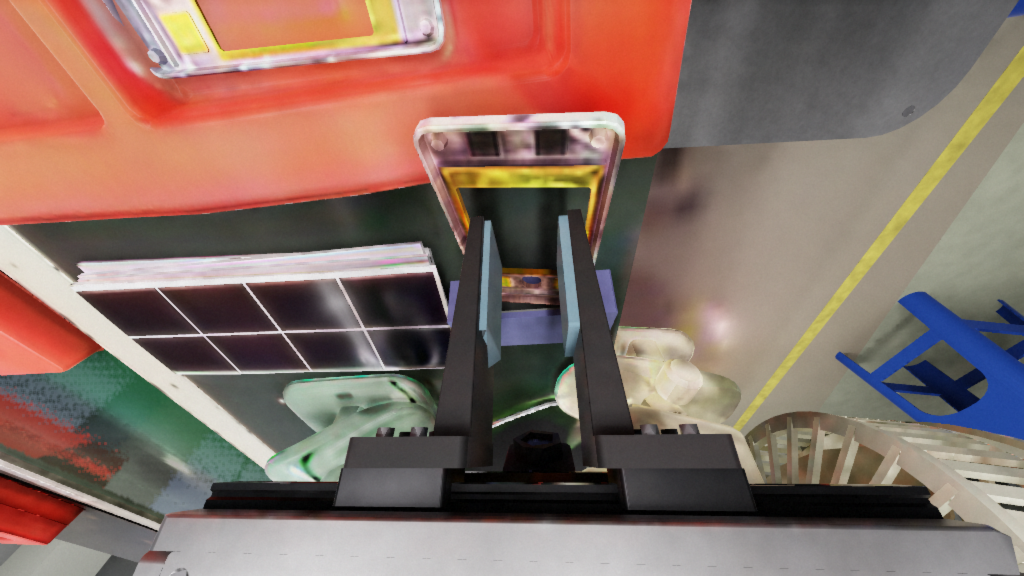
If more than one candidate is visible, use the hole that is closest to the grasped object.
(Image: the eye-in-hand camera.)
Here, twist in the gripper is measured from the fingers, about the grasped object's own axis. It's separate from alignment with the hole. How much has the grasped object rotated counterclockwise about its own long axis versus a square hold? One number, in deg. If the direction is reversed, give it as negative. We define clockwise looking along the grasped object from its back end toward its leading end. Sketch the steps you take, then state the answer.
Across its leading end, its midline runs from (487, 297) to (581, 301)
Square in the fingers, that would run from (487, 301) to (580, 296)
So it's rolled about 6° clockwise
So: -6
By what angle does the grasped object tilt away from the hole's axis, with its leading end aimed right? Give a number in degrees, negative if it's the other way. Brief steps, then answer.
Leading end at (533, 299)
50 mm back along its center line: (526, 239)
If it were straight, that would be at (523, 238)
The difference has a component of 3.2 px right
At about 2.88 px/mm, that's 3.2 / 2.88 = 1.1 mm
Its back end leans asin(1.1 / 50) = 1° that way, so its leading end points left
So: -1
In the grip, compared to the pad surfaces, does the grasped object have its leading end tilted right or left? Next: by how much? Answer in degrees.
0 deg
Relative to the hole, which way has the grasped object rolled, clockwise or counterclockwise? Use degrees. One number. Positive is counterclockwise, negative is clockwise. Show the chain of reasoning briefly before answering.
Across its leading end, its midline runs from (487, 297) to (581, 301)
Matched to the hole, that would run from (487, 301) to (580, 296)
So it's rolled about 7° clockwise
So: -7
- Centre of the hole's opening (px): (529, 301)
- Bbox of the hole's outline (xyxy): [476, 289, 585, 312]
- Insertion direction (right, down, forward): [0.13, 0.45, 0.88]
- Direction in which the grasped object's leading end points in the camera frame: [0.11, 0.45, 0.89]
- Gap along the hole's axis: 1.4 mm
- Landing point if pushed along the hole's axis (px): (533, 300)
